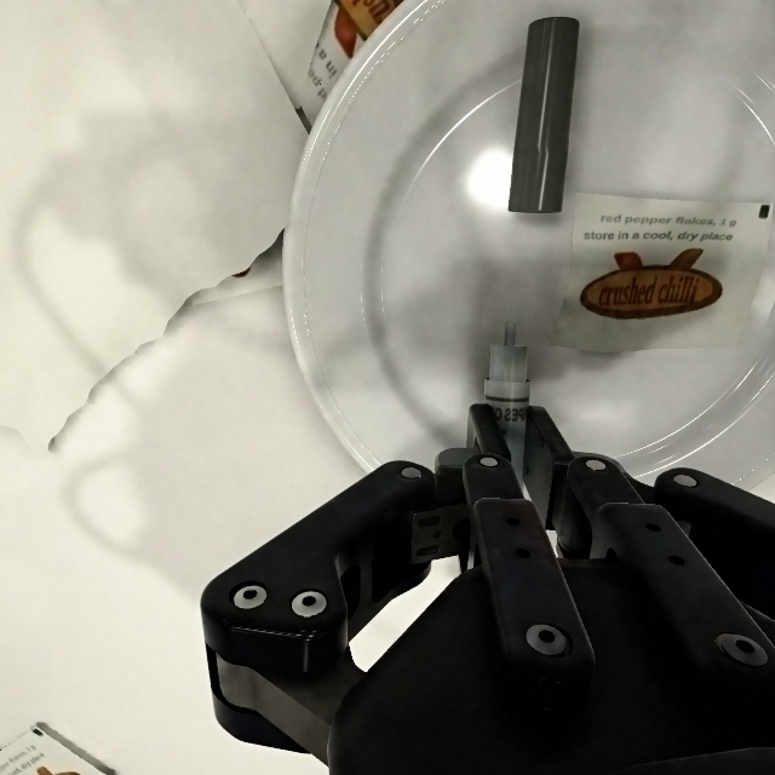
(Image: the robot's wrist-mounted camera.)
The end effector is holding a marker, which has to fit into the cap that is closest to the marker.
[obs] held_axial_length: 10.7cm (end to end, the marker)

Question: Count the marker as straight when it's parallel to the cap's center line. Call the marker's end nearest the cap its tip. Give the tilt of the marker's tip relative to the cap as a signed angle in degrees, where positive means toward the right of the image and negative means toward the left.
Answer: -2°

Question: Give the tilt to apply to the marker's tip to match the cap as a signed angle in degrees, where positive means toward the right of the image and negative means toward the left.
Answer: +2°

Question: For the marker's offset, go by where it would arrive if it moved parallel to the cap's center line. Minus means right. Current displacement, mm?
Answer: 3.7 mm

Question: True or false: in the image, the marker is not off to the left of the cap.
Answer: False

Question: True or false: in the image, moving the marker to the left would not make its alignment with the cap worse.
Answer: False

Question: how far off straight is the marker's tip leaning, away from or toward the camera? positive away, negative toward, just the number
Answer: +13°

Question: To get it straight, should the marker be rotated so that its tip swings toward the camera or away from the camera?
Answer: Toward the camera
